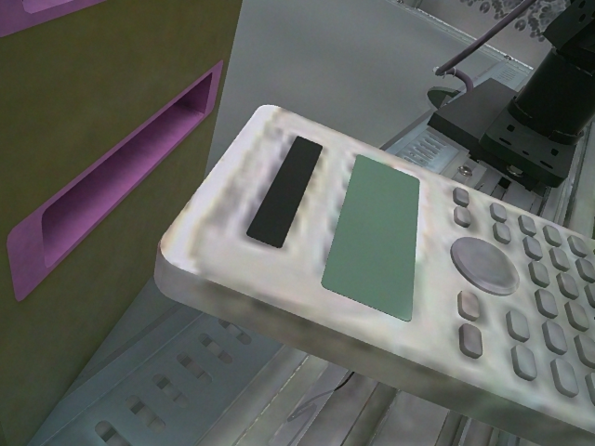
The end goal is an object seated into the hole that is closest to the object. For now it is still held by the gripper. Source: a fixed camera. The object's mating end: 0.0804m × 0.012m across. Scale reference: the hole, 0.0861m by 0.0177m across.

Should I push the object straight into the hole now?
Yes. It's lined up and straight, so guide it straight in.

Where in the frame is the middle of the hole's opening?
(147, 149)

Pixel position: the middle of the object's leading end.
(215, 173)

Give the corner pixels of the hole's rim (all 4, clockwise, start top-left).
(40, 213), (213, 70), (204, 115), (45, 271)

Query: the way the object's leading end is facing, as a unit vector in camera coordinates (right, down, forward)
[-0.92, -0.38, -0.01]

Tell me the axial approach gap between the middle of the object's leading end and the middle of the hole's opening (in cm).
2.05 cm

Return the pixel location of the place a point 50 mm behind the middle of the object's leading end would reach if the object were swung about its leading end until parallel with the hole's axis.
(379, 243)

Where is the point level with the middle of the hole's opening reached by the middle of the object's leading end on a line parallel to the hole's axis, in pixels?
(147, 144)
